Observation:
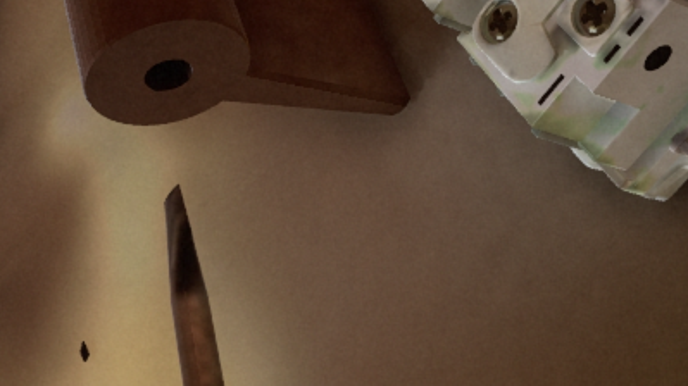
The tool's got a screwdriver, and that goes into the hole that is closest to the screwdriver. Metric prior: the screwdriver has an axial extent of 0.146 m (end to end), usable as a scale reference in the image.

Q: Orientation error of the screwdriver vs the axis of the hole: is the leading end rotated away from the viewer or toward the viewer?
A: away
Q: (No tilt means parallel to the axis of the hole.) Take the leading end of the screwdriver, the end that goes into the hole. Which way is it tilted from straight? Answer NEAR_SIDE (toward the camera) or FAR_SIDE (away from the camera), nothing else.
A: FAR_SIDE
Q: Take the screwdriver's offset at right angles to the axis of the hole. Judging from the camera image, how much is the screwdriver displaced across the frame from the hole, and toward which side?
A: 4.0 mm toward the left
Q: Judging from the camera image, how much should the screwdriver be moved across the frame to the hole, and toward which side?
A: 4.0 mm toward the right
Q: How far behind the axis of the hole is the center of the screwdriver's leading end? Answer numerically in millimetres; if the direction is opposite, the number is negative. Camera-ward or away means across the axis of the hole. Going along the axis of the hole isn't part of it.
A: -6.1
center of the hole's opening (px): (168, 75)
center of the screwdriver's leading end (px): (171, 193)
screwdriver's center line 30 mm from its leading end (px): (201, 371)
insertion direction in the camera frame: [-0.24, -0.75, 0.62]
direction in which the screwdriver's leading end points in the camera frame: [-0.15, -0.57, 0.81]
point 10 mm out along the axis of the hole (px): (182, 126)
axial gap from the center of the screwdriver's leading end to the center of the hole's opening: 24.1 mm
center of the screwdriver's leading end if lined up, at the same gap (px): (204, 206)
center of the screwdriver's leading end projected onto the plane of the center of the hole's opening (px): (137, 59)
